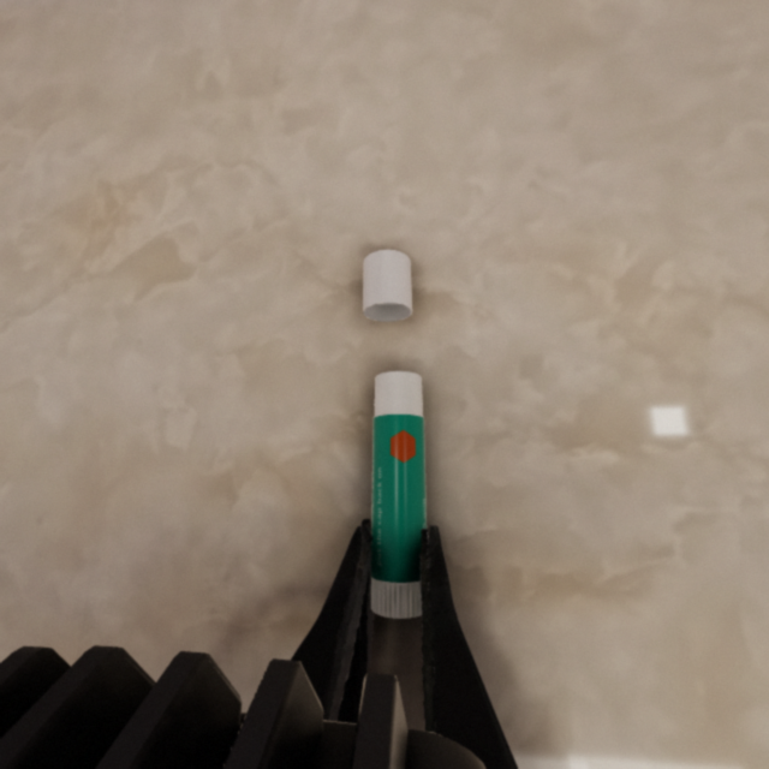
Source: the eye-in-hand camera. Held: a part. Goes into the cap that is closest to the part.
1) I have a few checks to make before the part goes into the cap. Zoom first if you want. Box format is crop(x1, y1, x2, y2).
crop(220, 290, 520, 590)
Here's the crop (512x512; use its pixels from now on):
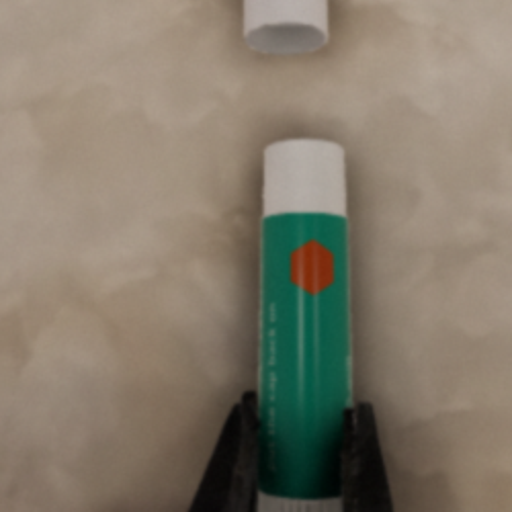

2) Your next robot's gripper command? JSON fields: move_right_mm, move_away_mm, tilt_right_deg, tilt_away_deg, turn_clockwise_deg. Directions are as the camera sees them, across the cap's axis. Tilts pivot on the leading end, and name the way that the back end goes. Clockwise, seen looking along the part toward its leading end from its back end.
{"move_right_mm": -3.7, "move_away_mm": -1.8, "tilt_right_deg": 1, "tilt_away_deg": 4, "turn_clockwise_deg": 0}

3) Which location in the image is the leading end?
(304, 150)

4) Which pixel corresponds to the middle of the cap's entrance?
(286, 39)

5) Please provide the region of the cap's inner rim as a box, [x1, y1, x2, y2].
[246, 23, 325, 54]

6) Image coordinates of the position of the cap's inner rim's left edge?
(246, 40)

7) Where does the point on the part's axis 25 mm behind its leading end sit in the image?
(304, 262)

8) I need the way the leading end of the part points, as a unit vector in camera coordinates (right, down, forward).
[0.01, -0.96, 0.27]

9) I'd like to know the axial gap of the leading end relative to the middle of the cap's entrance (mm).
26

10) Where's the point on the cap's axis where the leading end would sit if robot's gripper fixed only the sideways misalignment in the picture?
(287, 148)

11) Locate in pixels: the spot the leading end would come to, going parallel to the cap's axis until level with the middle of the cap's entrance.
(302, 42)

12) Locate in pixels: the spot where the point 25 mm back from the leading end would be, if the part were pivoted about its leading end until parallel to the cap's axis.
(306, 262)

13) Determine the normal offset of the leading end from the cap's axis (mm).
4
